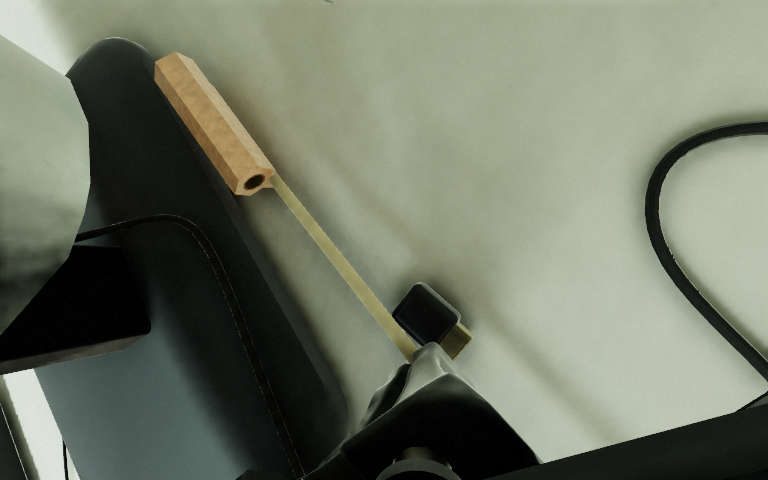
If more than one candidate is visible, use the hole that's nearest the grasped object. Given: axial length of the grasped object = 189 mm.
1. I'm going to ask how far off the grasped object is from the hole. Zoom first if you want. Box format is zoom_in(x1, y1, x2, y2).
zoom_in(230, 150, 330, 250)
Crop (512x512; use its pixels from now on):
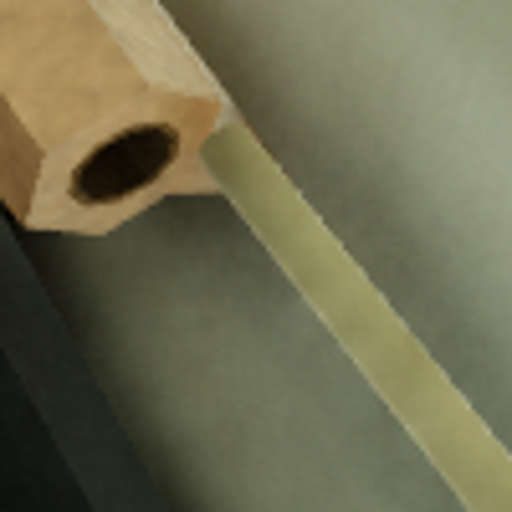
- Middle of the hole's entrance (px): (125, 164)
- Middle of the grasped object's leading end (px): (223, 145)
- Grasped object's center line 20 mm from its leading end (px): (372, 334)
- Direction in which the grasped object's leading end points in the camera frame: [-0.62, -0.73, 0.31]
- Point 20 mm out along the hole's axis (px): (276, 375)
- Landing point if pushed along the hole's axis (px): (218, 137)
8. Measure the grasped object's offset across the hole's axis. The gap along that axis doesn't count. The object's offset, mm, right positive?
6.6 mm
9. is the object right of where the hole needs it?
yes
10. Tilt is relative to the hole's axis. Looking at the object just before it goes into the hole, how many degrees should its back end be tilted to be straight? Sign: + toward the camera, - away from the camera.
-6°
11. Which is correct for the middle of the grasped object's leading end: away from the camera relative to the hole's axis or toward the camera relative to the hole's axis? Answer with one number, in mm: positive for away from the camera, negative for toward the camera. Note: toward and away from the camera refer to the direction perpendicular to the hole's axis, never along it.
4.4
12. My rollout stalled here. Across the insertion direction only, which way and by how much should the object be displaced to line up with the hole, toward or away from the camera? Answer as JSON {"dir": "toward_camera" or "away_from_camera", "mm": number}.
{"dir": "toward_camera", "mm": 4.4}
